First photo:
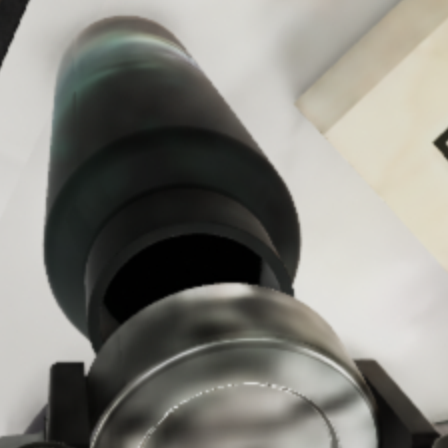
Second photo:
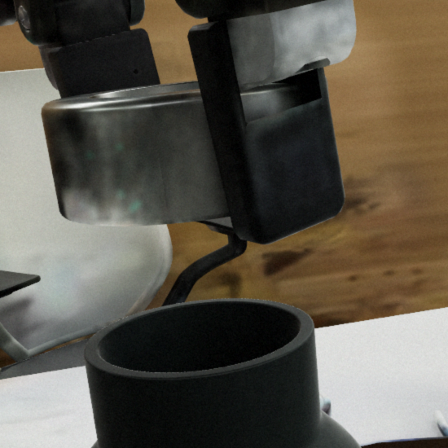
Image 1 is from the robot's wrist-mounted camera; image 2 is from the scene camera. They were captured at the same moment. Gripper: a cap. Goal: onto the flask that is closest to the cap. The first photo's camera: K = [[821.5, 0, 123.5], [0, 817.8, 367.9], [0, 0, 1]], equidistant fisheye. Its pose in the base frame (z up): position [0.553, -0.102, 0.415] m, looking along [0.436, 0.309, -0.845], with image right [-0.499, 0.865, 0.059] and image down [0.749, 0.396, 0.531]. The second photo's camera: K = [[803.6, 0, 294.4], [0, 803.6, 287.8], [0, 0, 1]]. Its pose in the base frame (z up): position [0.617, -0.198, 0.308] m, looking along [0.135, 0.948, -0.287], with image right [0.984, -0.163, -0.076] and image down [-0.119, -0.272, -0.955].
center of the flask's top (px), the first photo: (193, 319)
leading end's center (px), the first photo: (218, 408)
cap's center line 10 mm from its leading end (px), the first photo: (227, 436)
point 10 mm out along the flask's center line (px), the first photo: (199, 341)
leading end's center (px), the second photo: (200, 194)
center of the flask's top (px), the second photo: (200, 332)
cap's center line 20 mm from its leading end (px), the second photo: (186, 95)
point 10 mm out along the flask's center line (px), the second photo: (194, 287)
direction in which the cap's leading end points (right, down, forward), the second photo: [0.10, 0.95, 0.29]
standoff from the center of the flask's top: 28.7 mm
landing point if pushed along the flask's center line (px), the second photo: (214, 324)
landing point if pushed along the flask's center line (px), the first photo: (199, 337)
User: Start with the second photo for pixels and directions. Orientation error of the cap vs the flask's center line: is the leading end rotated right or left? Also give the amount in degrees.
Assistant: right, 2°
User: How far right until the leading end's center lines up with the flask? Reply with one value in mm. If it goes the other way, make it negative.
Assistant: -3.3
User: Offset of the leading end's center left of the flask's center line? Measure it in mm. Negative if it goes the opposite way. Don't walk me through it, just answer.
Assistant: -3.3
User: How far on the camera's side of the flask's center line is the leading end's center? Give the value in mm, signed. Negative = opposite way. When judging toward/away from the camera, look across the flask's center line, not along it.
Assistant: -4.0
